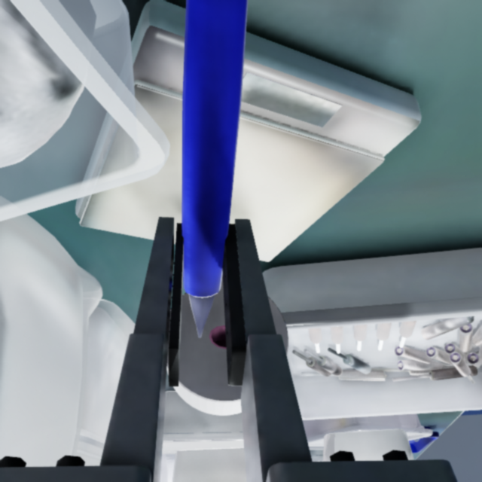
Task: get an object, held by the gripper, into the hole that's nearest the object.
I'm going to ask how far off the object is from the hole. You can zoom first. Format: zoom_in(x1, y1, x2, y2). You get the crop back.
zoom_in(110, 260, 250, 400)
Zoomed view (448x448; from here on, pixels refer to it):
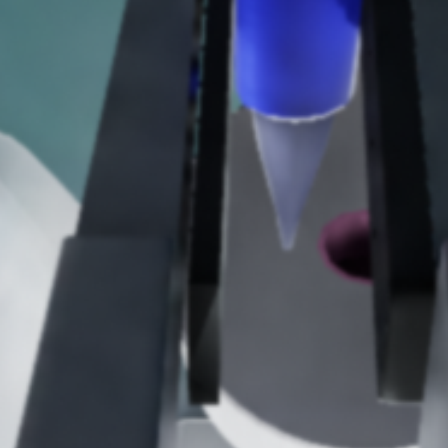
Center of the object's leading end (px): [287, 248]
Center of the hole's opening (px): [369, 247]
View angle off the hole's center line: 18 degrees
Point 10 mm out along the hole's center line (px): [373, 218]
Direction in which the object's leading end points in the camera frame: [-0.09, 0.68, 0.72]
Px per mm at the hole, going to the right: 8.6
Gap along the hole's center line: 21 mm
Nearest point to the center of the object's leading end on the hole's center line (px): [377, 183]
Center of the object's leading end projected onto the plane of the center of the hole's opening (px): [288, 306]
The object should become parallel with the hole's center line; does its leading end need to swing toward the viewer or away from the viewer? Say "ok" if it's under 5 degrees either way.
Away
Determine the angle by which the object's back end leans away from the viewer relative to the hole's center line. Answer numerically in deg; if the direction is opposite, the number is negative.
15
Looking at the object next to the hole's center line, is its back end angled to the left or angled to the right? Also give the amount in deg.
Right, 1 degree
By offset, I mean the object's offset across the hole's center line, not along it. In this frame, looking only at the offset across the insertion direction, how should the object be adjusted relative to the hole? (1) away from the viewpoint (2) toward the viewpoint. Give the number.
1
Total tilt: 15 degrees
